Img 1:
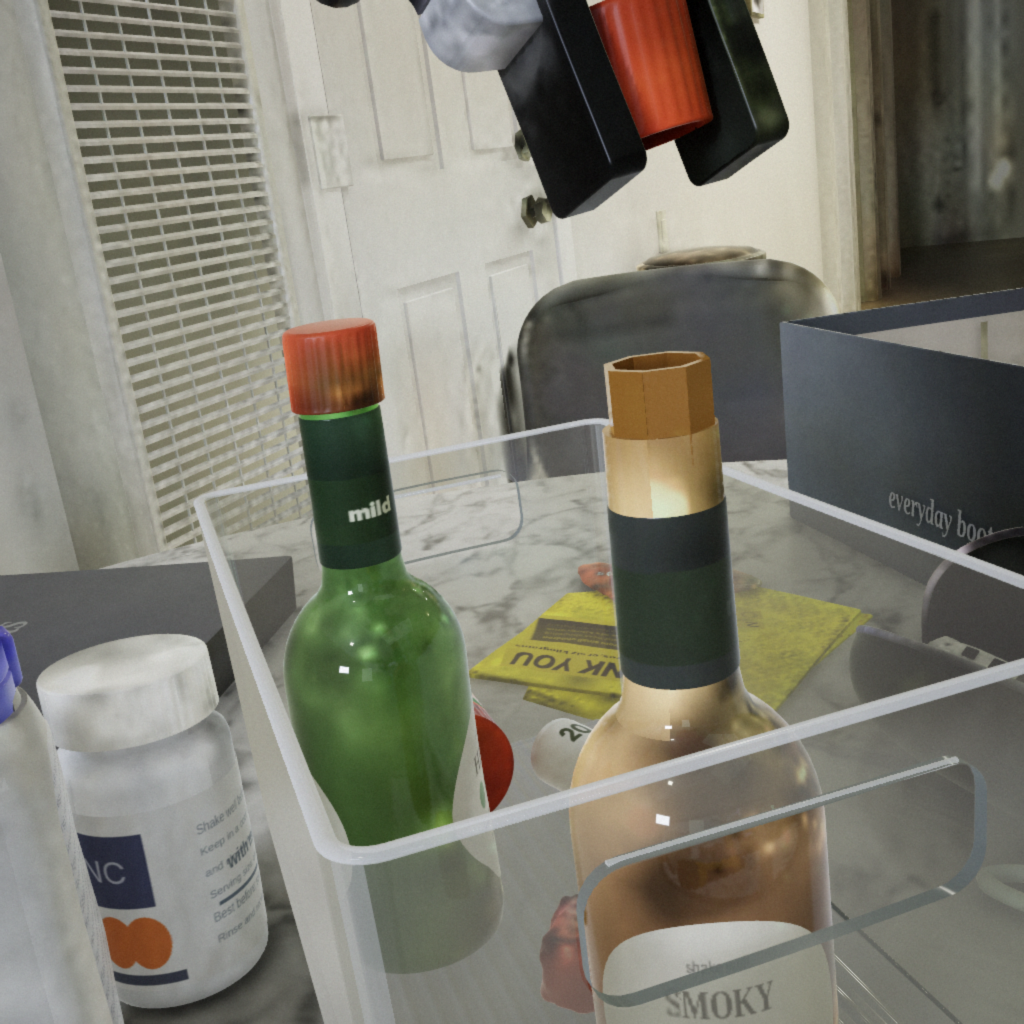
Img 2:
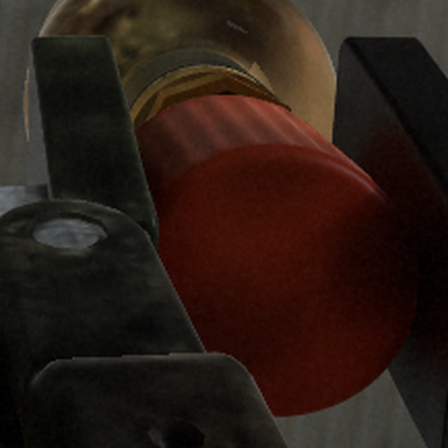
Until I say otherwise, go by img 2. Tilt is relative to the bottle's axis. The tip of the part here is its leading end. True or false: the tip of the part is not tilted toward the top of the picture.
False

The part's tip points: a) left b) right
a

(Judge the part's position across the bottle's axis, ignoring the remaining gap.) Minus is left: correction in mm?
2.4 mm

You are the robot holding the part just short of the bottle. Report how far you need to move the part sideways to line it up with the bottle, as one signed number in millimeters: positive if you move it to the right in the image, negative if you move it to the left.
+2.4 mm

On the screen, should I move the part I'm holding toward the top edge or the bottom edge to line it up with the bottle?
top

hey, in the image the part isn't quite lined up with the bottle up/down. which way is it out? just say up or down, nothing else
down
